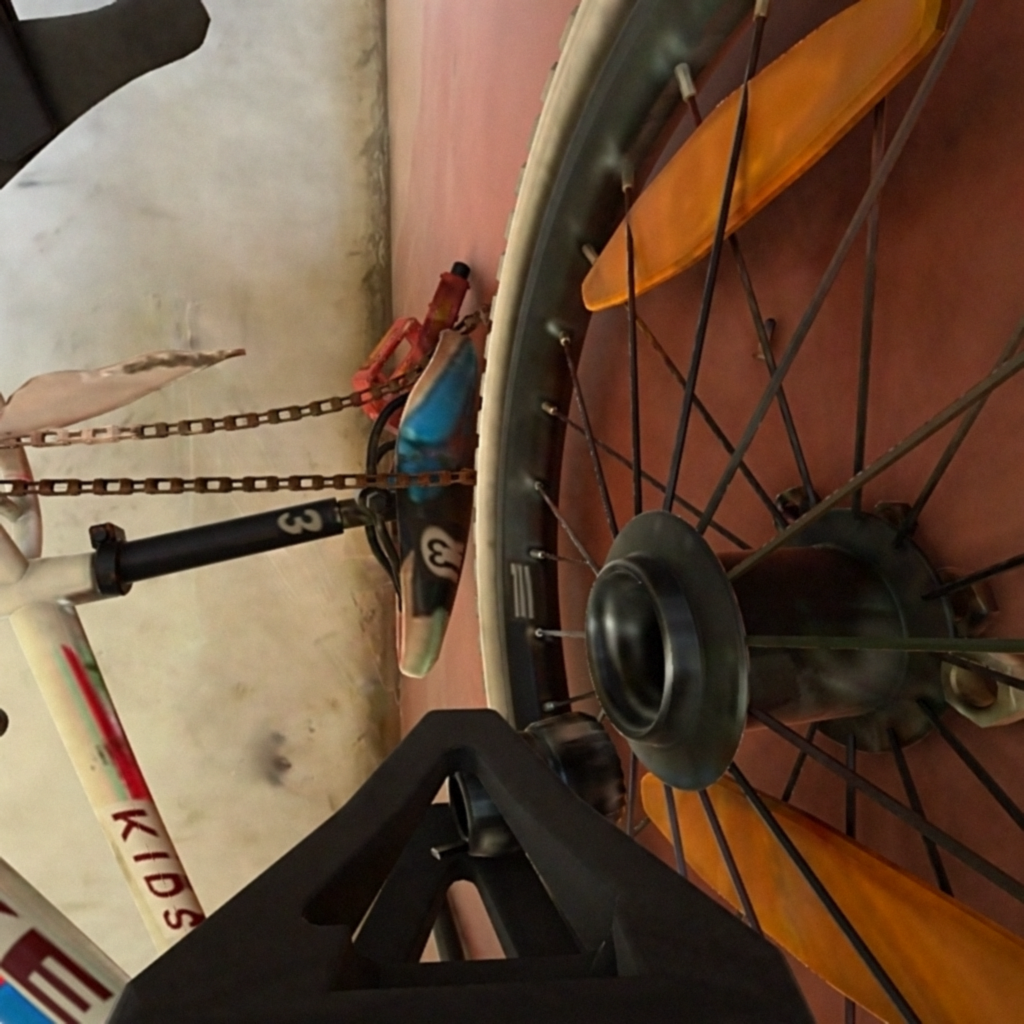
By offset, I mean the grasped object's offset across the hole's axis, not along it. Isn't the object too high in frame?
No
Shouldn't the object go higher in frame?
Yes
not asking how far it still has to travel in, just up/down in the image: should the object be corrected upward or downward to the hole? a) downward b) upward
b
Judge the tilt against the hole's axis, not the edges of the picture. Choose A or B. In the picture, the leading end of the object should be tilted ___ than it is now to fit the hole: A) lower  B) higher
A
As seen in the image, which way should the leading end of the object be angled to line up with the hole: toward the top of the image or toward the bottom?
bottom
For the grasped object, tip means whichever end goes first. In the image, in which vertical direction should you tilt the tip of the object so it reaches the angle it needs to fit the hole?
Down
